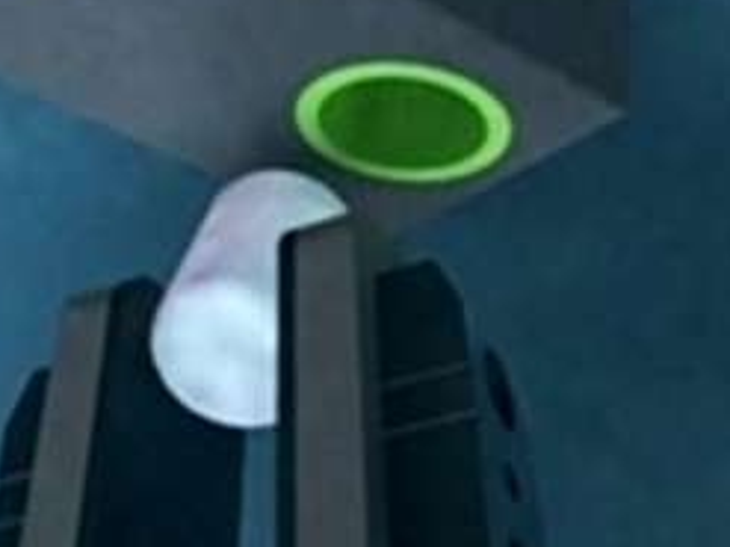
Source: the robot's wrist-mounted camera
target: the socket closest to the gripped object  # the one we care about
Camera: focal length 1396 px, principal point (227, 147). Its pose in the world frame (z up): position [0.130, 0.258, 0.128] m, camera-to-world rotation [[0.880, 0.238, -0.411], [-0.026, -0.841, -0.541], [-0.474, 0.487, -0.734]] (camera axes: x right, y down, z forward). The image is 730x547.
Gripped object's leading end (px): (283, 234)
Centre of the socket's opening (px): (401, 125)
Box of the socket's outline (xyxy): [316, 76, 488, 170]
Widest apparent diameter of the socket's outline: 172 px
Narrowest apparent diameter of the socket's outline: 92 px
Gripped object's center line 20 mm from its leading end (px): (236, 352)
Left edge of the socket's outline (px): (316, 114)
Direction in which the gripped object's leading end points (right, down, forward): [0.23, -0.44, 0.87]
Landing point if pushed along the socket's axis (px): (294, 168)
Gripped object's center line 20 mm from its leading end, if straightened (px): (251, 432)

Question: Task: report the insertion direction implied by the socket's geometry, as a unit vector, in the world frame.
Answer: [-0.27, 0.43, -0.86]

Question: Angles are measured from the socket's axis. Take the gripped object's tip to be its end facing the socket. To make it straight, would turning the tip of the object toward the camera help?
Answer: Yes

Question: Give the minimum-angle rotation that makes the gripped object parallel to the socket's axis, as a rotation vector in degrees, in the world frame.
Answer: [31, 2, -8]

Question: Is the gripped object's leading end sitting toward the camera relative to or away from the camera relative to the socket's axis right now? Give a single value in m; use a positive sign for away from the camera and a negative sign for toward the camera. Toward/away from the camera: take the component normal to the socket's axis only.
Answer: 0.0103

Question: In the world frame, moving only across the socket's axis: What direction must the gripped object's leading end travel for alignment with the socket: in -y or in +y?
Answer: +y

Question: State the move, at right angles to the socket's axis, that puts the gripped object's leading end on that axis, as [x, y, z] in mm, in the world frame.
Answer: [11.3, 8.4, 0.7]

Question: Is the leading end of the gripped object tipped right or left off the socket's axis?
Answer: Right

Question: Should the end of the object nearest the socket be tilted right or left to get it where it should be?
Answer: left
